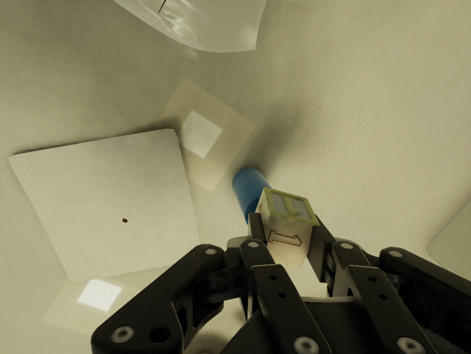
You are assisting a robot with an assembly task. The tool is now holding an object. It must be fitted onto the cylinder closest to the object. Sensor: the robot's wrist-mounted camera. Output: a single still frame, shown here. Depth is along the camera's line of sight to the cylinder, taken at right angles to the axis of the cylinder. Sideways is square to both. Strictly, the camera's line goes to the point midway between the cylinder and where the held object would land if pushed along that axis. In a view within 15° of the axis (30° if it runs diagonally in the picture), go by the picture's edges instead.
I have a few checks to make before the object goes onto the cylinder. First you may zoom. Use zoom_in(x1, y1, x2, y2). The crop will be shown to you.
zoom_in(220, 150, 330, 260)
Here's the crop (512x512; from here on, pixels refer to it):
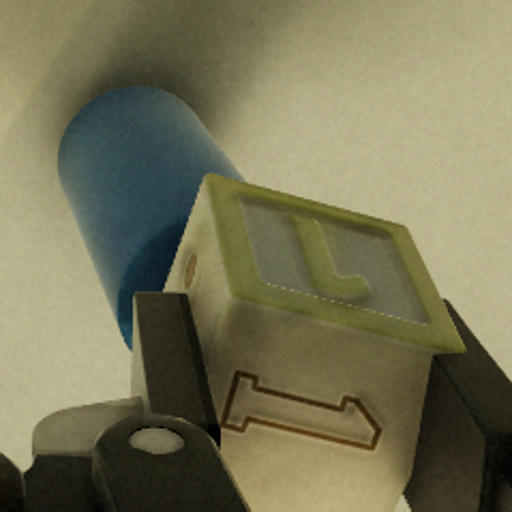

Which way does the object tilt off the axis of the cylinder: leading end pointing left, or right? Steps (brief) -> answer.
Leading end at [270, 291]
30 mm back along its center line: [310, 425]
If it were straight, that would be at [348, 407]
The difference has a component of 41.6 px left
At about 8.55 px/mm, that's 41.6 / 8.55 = 4.9 mm
Its rear end leans asin(4.9 / 30) = 9° that way, so its leading end points right
=> Right

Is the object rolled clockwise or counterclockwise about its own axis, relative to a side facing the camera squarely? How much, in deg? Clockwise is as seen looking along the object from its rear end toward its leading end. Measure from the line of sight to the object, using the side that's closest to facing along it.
Clockwise, 33°

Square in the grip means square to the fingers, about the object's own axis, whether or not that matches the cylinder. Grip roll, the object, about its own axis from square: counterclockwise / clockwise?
Clockwise

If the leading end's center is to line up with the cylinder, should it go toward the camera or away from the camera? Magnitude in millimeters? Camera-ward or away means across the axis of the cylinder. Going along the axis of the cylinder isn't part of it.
Away, 3.1 mm

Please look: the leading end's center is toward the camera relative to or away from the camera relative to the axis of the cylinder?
Toward

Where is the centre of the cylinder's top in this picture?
[214, 301]

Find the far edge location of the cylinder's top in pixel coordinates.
[258, 372]

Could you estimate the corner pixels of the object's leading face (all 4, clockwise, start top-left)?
[204, 169], [410, 220], [331, 402], [137, 358]

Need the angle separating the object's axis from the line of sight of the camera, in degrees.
33°

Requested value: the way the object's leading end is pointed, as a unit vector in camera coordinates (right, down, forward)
[-0.02, -0.41, 0.91]

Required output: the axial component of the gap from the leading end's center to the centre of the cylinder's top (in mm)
10.3 mm

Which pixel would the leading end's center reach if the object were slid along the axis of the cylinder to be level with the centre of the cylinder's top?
[249, 259]
